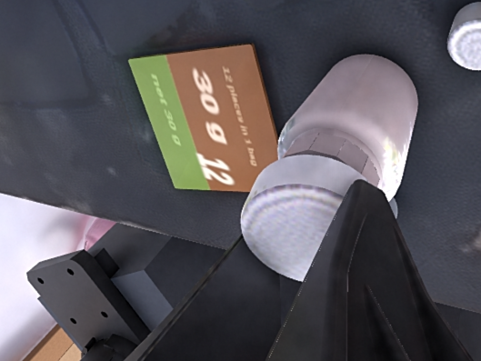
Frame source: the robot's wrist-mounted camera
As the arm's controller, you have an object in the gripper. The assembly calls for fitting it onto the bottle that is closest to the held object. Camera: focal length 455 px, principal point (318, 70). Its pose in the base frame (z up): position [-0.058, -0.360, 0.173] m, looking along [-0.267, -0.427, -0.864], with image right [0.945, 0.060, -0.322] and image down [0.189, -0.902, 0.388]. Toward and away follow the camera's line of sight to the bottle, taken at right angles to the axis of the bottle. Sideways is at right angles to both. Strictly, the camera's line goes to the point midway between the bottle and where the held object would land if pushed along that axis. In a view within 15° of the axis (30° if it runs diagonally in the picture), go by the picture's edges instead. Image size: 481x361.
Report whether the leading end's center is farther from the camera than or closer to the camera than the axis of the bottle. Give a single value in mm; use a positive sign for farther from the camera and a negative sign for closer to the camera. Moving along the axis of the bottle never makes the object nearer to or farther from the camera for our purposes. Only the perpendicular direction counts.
-0.3
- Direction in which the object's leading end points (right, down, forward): [0.18, -0.46, 0.87]
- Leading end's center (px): (316, 203)
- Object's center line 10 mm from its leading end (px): (310, 229)

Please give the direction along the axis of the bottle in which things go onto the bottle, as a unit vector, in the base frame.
[0.00, 0.00, -1.00]
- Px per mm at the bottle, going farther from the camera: 2.6
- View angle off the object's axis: 45°
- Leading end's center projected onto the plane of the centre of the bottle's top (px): (320, 196)

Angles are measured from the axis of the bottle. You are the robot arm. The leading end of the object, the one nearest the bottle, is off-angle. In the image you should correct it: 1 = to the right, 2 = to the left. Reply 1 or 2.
1

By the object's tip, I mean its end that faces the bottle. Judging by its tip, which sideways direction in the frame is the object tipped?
Left

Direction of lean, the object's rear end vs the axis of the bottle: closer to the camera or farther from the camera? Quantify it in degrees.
0°

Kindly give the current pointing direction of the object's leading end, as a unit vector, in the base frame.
[-0.15, 0.05, -0.99]

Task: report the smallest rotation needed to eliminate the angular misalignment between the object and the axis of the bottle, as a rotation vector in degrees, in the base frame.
[-3, -9, 0]
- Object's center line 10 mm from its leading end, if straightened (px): (304, 226)
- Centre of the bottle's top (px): (319, 196)
